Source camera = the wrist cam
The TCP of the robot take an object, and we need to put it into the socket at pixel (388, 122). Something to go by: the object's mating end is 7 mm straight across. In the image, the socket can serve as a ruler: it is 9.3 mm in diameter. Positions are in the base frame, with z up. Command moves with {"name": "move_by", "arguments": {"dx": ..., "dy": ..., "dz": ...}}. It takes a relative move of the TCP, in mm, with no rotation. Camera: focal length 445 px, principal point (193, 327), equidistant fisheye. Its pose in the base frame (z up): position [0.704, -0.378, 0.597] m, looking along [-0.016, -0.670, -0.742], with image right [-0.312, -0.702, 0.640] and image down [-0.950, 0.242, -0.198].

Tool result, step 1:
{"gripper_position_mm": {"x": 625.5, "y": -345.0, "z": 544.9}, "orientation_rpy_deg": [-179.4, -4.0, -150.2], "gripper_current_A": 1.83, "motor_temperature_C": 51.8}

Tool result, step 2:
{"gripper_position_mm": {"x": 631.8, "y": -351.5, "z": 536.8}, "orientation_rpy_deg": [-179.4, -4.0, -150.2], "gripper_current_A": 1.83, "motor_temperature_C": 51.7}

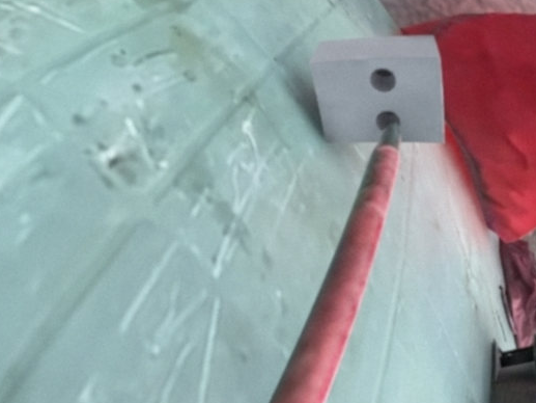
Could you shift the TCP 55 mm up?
{"name": "move_by", "arguments": {"dx": 0.0, "dy": 0.0, "dz": 55.0}}

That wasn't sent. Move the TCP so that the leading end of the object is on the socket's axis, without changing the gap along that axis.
{"name": "move_by", "arguments": {"dx": -4.1, "dy": -3.2, "dz": -6.3}}
